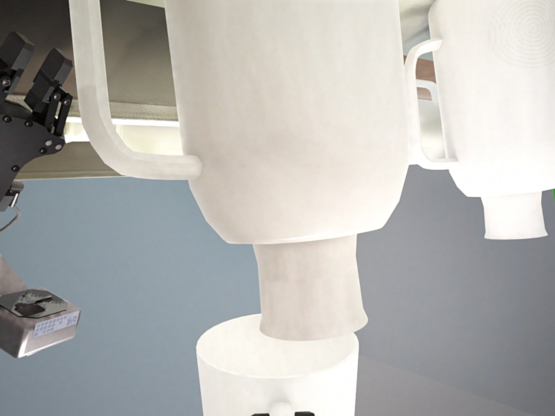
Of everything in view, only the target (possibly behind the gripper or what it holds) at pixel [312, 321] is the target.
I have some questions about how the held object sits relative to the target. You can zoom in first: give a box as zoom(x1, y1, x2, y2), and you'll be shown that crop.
zoom(190, 106, 500, 416)
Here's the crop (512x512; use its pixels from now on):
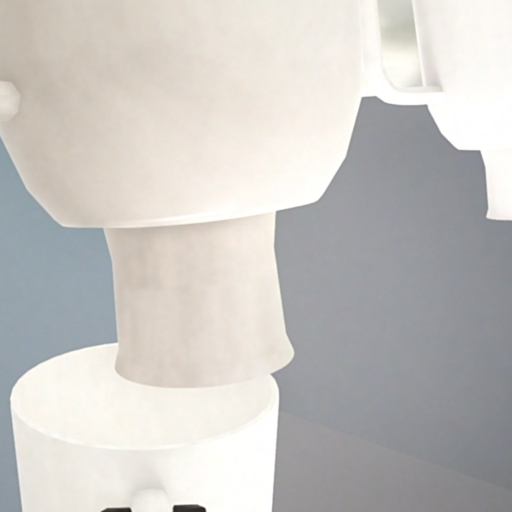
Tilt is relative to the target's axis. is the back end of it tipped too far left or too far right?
left
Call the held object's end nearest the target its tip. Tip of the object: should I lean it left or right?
Left.
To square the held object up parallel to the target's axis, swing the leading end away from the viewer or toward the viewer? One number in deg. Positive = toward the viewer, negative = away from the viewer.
-3
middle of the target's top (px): (202, 356)
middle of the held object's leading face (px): (144, 384)
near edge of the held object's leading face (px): (142, 450)
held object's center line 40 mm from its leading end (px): (147, 496)
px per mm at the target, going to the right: 2.9
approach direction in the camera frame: [-0.10, -0.99, 0.01]
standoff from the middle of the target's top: 7.4 mm
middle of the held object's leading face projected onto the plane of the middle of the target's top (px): (142, 363)
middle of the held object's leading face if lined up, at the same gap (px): (205, 377)
